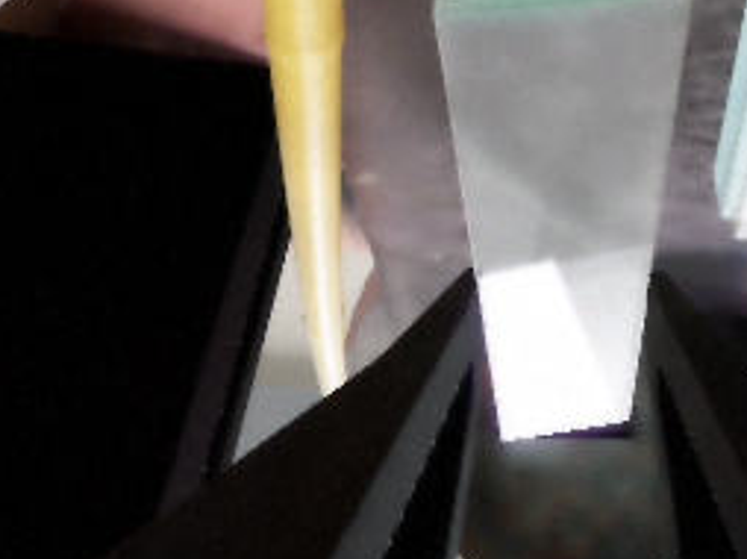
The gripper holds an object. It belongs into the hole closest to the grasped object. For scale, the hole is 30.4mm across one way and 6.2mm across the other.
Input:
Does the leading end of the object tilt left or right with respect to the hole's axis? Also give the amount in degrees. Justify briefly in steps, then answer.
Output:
Leading end at (564, 419)
50 mm back along its center line: (564, 304)
If it were straight, that would be at (541, 361)
The difference has a component of 22.8 px right
At about 5.72 px/mm, that's 22.8 / 5.72 = 4.0 mm
Its rear end leans asin(4.0 / 50) = 5° that way, so its leading end points left
=> left, 5°

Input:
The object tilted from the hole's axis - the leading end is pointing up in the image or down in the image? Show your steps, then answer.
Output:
Leading end at (564, 419)
50 mm back along its center line: (564, 304)
If it were straight, that would be at (541, 361)
The difference has a component of 58.8 px up in the image
At about 6.16 px/mm, that's 58.8 / 6.16 = 9.5 mm
Its rear end leans asin(9.5 / 50) = 11° that way, so its leading end points down in the image
=> down

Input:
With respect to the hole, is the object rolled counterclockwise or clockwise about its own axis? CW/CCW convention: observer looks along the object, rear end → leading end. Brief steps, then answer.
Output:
Across its leading end, its midline runs from (501, 429) to (626, 409)
Matched to the hole, that would run from (501, 417) to (628, 421)
So it's rolled about 10° counterclockwise
=> counterclockwise
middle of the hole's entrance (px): (565, 420)
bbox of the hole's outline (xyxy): [499, 405, 631, 437]
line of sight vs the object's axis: 20°

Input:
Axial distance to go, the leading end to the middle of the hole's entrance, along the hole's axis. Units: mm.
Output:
Hard to tell when looking along the axis: roughly 0 to 7 mm. A look from the side would help.
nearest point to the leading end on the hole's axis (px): (563, 417)
